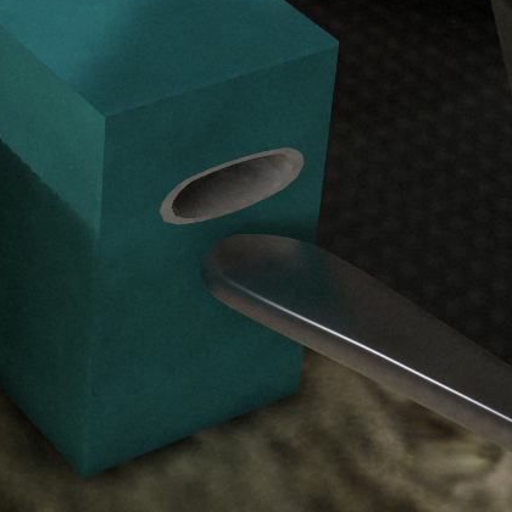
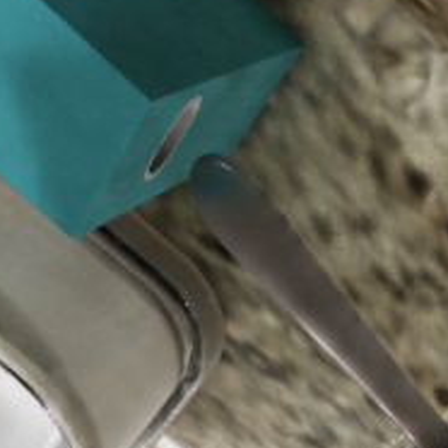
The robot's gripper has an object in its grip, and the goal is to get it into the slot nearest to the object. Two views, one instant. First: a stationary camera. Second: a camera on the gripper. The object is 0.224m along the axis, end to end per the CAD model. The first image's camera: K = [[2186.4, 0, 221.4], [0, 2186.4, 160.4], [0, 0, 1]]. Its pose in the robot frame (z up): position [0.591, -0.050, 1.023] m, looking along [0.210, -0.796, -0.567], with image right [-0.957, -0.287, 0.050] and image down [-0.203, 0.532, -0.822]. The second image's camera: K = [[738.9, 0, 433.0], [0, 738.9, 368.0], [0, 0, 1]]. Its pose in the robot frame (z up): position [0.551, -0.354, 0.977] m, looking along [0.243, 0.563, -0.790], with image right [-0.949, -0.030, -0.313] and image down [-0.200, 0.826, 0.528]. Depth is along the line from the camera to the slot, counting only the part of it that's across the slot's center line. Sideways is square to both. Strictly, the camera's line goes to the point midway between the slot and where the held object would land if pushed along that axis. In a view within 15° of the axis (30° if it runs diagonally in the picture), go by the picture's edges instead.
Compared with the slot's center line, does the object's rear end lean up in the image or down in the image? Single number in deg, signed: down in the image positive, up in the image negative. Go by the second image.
7
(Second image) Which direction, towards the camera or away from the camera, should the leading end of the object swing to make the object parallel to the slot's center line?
towards
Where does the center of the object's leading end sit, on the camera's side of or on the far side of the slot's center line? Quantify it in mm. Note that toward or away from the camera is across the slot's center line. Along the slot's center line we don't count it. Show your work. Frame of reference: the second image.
The second image: leading end at (196, 161), slot at (172, 139)
The first image: leading end at (223, 247), slot at (233, 186)
Let g be the gap along the axis, d the offset away from the second image's camera, and s the offset downward in the second image
s ≈ 0.0 mm
In the second image it looks 6.7 mm out along the axis: 0.96 g + 0.28 d = 6.7
In the first image it looks 7.6 mm across the axis (down is positive): 0.98 d + 0.2 s = 7.6
Solving: g = 4.7 mm, d = 7.8 mm
Answer: far side, 7.8 mm
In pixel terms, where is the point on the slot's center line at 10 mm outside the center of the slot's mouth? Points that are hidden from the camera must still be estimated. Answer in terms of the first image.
(273, 221)
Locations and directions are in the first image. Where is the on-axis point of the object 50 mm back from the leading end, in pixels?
(448, 381)
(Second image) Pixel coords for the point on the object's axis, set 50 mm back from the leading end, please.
(336, 325)
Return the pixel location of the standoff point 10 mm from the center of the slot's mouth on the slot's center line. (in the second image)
(207, 172)
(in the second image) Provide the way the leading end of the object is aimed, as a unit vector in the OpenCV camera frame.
[-0.65, -0.76, 0.01]
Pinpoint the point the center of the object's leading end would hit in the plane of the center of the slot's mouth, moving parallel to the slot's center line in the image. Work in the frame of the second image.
(179, 146)
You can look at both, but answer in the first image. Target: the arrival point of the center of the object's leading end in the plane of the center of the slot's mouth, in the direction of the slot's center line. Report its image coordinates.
(204, 230)
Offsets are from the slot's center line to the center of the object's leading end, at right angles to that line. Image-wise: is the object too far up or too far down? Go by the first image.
Too far down
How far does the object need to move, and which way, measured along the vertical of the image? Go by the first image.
7.6 mm toward the top
